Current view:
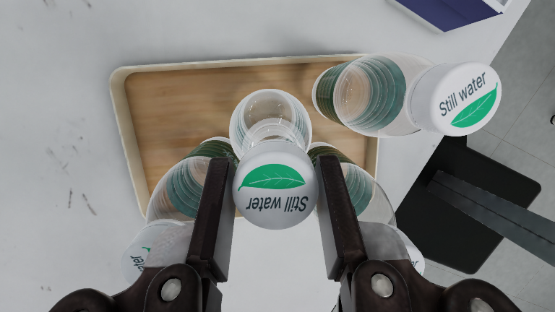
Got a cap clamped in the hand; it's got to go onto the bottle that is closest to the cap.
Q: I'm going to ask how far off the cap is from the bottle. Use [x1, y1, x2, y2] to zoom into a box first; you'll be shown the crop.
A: [190, 110, 330, 250]
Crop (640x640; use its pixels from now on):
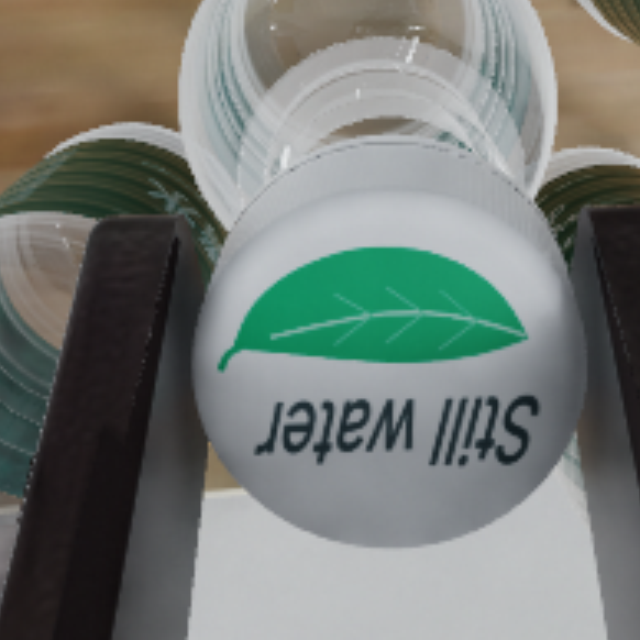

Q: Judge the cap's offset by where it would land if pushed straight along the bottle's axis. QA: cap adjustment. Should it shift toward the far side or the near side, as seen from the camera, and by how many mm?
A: Near side, 6 mm

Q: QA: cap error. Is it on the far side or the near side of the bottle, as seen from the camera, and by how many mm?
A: Far side, 6 mm

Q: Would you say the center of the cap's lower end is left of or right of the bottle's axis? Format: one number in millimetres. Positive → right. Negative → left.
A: -1

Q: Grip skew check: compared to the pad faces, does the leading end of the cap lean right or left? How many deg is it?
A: 0°

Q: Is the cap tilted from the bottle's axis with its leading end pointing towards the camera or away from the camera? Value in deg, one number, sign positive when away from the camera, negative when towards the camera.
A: 0

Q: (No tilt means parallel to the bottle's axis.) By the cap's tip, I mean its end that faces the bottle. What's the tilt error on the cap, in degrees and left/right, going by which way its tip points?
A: 4° right

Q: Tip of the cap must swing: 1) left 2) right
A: 1

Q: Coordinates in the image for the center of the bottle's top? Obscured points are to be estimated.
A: [389, 227]

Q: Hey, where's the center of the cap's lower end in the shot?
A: [391, 306]

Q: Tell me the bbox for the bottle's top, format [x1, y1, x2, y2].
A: [255, 96, 521, 351]

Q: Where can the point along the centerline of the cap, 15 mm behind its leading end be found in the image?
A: [389, 378]

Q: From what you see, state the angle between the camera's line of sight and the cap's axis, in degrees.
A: 22°

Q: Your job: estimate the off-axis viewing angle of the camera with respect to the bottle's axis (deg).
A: 17°

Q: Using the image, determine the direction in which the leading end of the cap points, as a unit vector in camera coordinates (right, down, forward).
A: [0.01, -0.29, 0.96]

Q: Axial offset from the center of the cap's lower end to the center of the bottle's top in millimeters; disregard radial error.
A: 5 mm

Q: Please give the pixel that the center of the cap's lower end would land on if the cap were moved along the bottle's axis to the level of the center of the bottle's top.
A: [388, 286]
